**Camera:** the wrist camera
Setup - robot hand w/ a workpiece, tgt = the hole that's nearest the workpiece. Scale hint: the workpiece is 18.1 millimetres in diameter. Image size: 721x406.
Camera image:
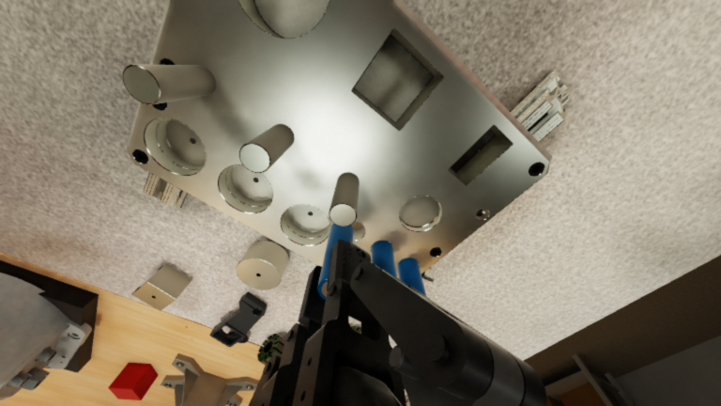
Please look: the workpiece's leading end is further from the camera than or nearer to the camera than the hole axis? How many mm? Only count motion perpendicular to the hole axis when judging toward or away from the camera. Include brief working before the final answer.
Leading end at (342, 230), hole at (353, 231)
Gap along the axis ≈ 3.1 mm
Pushed straight in, it lands at (342, 228)
Its miss has a component of 1.9 px nearer to the camera
Scale that way ≈ 1.03 px/mm
Offset = 1.9 / 1.03 = 1.8 mm
Answer: 1.8 mm nearer
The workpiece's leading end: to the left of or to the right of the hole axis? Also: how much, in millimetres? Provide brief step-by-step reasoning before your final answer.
Leading end at (342, 230), hole at (353, 231)
Gap along the axis ≈ 3.1 mm
Pushed straight in, it lands at (342, 228)
Its miss has a component of 11.4 px to the left
Scale that way ≈ 1.26 px/mm
Offset = 11.4 / 1.26 = 9.0 mm
Answer: 9.0 mm left
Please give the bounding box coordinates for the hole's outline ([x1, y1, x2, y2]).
[341, 221, 365, 240]
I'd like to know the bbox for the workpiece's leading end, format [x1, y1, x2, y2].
[330, 220, 353, 240]
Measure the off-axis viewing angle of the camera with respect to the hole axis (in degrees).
36
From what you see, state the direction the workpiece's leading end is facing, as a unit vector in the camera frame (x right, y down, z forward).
[0.00, -0.40, 0.92]
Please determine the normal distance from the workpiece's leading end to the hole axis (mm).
9.2
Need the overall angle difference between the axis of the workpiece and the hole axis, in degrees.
6
